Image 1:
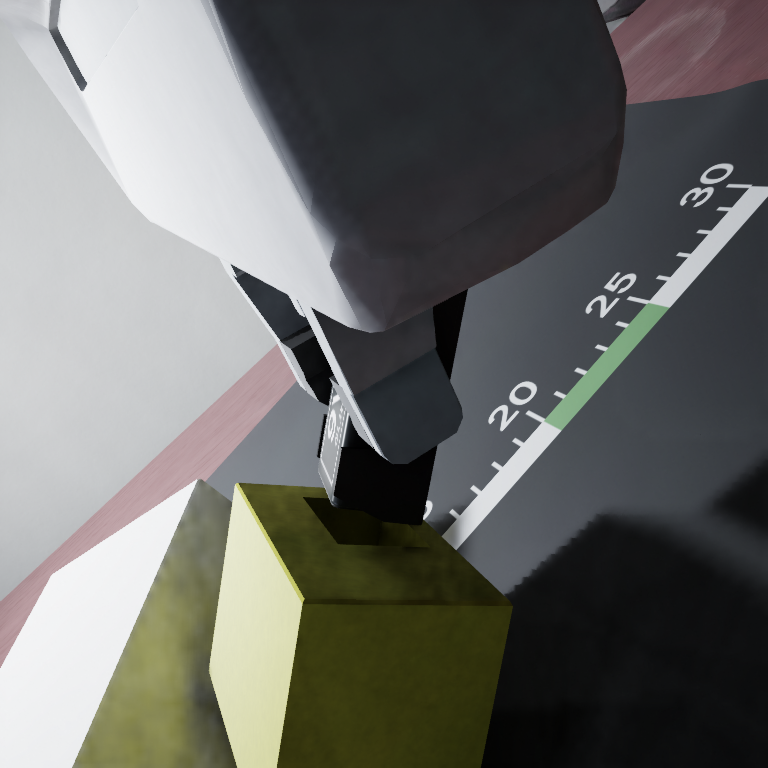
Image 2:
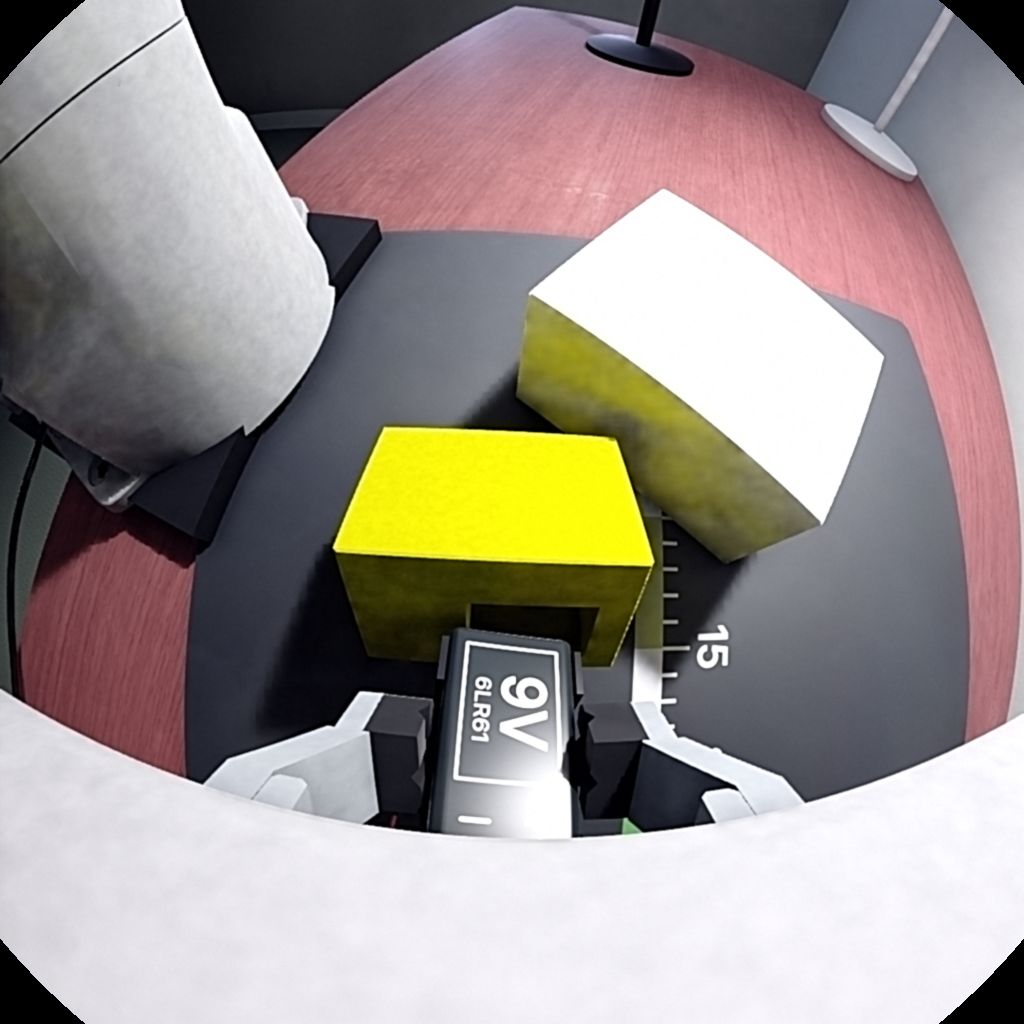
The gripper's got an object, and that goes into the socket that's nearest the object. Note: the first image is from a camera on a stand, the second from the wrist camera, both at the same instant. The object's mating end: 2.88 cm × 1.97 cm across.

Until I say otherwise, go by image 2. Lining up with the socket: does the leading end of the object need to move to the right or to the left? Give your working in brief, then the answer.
Leading end at [504, 651], socket at [529, 632]
Gap along the axis ≈ 7.2 mm
Pushed straight in, it lands at [505, 625]
Its miss has a component of 24.3 px to the left
Scale that way ≈ 4.19 px/mm
Offset = 24.3 / 4.19 = 5.8 mm
Final answer: right
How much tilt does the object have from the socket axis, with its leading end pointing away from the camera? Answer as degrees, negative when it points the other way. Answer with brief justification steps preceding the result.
If it were straight, the object would be seen about 58° from end-on
It's seen about 58° from end-on
Its back end leans 58 - 58 = 0°
Final answer: 0
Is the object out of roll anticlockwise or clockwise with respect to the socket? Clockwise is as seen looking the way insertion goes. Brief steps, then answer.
Across its leading end, its midline runs from [441, 642] to [565, 658]
Matched to the socket, that would run from [441, 647] to [567, 653]
So it's rolled about 8° clockwise
Final answer: clockwise
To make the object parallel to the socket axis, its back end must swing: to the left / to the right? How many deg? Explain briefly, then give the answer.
Leading end at [504, 651]
30 mm back along its center line: [500, 778]
If it were straight, that would be at [502, 778]
The difference has a component of 2.6 px to the left
At about 5.2 px/mm, that's 2.6 / 5.2 = 0.5 mm
Its back end leans asin(0.5 / 30) = 1° that way, so its leading end points to the right
Final answer: right, 1°
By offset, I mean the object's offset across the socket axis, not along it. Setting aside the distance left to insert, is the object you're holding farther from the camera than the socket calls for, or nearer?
Nearer
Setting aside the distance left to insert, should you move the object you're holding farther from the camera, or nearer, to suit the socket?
Farther
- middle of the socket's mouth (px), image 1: [363, 520]
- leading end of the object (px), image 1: [365, 498]
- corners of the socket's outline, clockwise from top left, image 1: [302, 496], [385, 501], [431, 547], [338, 544]
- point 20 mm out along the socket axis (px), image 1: [377, 437]
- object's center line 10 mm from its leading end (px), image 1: [373, 455]
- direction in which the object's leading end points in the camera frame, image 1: [-0.18, 0.97, 0.18]
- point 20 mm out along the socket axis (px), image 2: [531, 707]
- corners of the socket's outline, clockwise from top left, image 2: [465, 603], [599, 607], [583, 656], [467, 653]
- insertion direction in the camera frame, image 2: [0.01, -0.65, 0.76]
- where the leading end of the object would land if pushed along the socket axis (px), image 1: [360, 529]
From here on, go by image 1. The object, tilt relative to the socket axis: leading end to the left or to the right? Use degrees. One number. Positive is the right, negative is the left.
-1
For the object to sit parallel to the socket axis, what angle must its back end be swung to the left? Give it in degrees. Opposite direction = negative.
1
